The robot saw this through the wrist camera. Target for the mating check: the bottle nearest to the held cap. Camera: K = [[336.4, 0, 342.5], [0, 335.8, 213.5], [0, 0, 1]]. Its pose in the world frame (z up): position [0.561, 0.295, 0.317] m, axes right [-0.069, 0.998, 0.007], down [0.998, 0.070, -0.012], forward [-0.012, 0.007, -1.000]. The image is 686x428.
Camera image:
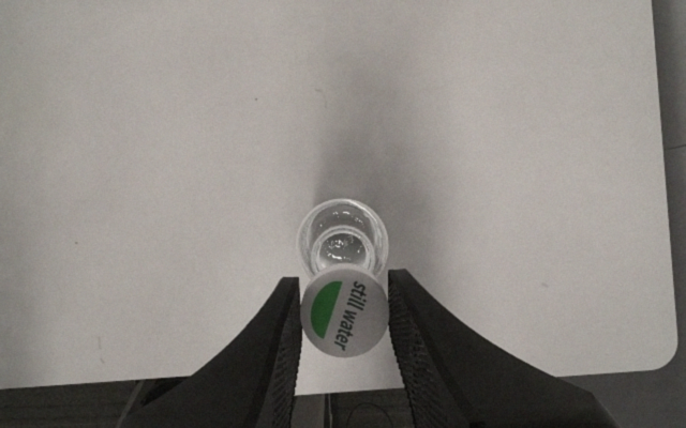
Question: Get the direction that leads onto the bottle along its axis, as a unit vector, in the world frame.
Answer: [0.00, 0.00, -1.00]

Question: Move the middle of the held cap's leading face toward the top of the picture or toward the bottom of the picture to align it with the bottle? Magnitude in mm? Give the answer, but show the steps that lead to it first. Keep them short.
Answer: Leading end at [344, 304], bottle at [343, 259]
Gap along the axis ≈ 11.6 mm
Pushed straight on, it lands at [344, 297]
Its miss has a component of 37.5 px toward the bottom of the picture
Scale that way ≈ 2.44 px/mm
Offset = 37.5 / 2.44 = 15.4 mm
So: Up, 15.4 mm

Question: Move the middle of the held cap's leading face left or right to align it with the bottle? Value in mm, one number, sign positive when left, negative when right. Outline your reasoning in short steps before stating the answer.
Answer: Leading end at [344, 304], bottle at [343, 259]
Gap along the axis ≈ 11.6 mm
Pushed straight on, it lands at [344, 297]
Its miss has a component of 1.1 px right
Scale that way ≈ 2.43 px/mm
Offset = 1.1 / 2.43 = 0.5 mm
So: 0.5

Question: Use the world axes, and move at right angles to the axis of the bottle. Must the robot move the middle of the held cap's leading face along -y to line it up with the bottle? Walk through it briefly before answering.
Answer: Move right ≈ -0.5 mm, along [-0.07, 1.00, 0.00]
Move toward the bottom of the picture ≈ -15.4 mm, along [1.00, 0.07, 0.00]
y: -0.5 × 1.0 + -15.4 × 0.07 = -1.6 mm
So: Yes

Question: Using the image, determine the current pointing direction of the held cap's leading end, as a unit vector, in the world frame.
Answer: [-0.02, 0.00, -1.00]
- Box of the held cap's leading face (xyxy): [302, 262, 386, 345]
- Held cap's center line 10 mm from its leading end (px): [344, 312]
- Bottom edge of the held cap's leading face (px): [344, 345]
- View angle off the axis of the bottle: 7°
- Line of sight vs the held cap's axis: 16°
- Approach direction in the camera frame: [-0.01, 0.01, 1.00]
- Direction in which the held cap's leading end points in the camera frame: [0.00, -0.01, 1.00]
